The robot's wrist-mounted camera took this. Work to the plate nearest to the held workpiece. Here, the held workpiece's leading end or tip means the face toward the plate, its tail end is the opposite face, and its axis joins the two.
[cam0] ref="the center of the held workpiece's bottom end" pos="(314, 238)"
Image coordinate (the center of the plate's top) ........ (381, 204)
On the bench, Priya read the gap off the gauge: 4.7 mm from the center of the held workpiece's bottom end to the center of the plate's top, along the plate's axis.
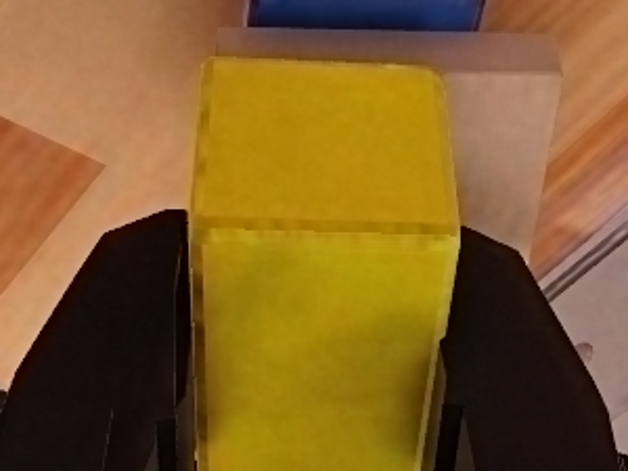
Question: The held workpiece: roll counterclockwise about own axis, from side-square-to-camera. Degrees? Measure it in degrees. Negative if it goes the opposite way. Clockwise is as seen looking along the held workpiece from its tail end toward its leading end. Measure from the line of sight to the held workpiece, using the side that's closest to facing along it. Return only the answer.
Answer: -2

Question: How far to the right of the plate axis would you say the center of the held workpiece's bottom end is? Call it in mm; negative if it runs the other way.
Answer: -9.0

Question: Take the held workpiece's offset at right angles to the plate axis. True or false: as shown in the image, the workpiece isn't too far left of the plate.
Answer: False

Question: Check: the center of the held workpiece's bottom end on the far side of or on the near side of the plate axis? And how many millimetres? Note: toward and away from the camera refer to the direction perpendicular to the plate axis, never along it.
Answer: 1.4 mm to the far side

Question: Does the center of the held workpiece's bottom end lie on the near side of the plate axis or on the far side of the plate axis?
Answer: far side

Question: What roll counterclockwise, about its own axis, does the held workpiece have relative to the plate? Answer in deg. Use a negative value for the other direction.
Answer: -1
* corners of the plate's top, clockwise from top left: (210, 67), (568, 74), (520, 315), (221, 314)
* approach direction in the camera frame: [-0.06, -0.71, 0.70]
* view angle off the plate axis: 45°
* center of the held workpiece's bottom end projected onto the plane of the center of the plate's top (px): (314, 213)
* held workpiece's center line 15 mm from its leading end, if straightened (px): (315, 326)
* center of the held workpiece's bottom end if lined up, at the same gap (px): (383, 229)
